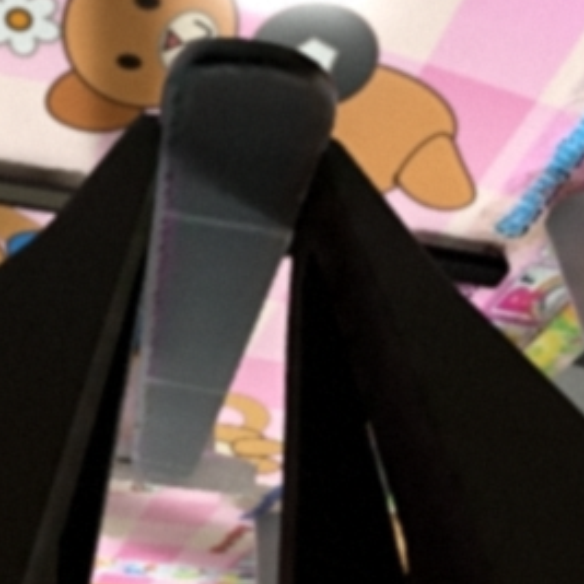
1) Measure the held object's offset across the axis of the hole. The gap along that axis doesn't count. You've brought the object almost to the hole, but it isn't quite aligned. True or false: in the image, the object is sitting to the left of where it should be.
False

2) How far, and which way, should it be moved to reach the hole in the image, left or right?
4 mm left

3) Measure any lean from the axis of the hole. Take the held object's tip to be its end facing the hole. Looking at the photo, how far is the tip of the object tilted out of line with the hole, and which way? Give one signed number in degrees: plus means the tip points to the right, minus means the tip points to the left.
8°

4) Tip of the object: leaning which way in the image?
Right

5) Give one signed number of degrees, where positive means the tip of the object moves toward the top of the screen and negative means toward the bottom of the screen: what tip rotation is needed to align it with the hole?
19

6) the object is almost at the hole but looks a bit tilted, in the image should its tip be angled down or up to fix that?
its tip should be angled up.

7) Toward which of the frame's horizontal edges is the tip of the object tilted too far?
Toward the bottom edge

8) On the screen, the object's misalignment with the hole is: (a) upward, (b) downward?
(b) downward

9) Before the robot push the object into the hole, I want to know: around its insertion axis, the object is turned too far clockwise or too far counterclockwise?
Too far clockwise

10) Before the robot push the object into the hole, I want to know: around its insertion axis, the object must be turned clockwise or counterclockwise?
Counterclockwise

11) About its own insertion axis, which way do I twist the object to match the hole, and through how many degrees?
Counterclockwise, through 5 degrees.

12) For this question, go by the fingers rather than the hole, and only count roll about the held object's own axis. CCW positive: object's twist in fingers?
-5°
